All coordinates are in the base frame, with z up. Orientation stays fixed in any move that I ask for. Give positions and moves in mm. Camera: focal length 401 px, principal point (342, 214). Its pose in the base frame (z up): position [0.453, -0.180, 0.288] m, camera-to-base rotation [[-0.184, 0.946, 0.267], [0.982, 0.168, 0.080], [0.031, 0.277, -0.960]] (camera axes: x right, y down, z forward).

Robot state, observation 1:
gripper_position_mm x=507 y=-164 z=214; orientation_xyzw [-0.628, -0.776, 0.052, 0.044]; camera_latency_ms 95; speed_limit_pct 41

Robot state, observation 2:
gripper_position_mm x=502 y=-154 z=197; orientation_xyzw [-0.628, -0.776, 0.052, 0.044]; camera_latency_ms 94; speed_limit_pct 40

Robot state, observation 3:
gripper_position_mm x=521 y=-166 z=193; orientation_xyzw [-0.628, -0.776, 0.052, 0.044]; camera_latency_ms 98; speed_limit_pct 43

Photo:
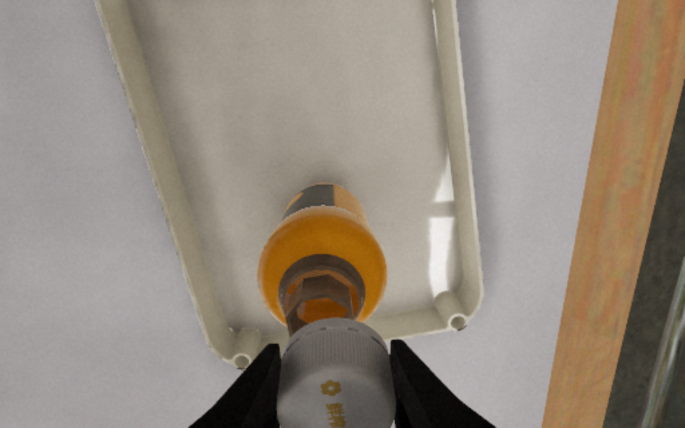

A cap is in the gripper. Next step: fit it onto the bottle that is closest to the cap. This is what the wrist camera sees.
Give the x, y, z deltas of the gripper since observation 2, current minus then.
x=19 y=-12 z=-4
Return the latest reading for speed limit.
43%
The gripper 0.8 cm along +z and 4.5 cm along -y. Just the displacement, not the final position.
x=0 y=-45 z=8
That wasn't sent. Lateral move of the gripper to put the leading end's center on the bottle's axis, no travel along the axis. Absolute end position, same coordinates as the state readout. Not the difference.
x=527 y=-170 z=193
